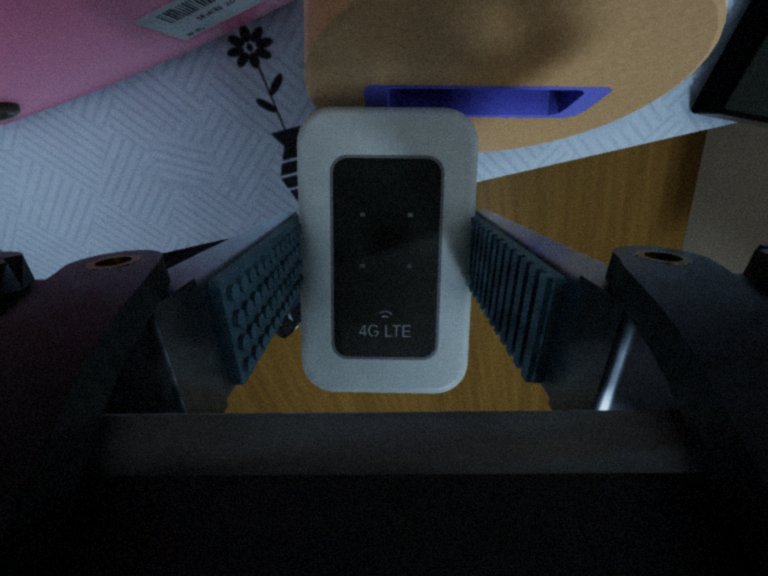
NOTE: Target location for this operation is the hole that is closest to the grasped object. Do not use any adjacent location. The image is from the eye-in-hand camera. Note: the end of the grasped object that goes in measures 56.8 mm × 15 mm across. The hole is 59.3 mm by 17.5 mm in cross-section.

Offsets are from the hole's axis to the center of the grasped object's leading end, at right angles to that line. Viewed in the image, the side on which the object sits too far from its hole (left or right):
Left
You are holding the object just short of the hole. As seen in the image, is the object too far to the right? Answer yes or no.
No
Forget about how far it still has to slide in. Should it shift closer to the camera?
No
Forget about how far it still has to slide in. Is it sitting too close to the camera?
Yes
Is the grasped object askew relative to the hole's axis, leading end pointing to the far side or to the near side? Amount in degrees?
Near side, 1°
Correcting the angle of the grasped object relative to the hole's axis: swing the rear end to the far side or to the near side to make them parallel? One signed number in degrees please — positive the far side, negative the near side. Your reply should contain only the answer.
-1
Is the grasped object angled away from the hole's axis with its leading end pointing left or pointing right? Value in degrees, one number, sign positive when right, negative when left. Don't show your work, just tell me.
0
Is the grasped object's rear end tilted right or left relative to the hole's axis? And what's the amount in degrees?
0°
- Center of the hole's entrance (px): x=478, y=103
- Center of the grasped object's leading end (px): x=387, y=113
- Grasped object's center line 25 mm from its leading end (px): x=386, y=193
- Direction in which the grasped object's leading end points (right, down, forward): [0.01, -0.99, -0.13]
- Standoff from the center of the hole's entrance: 4 mm
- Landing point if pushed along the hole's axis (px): x=388, y=101
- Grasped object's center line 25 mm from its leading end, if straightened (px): x=386, y=193
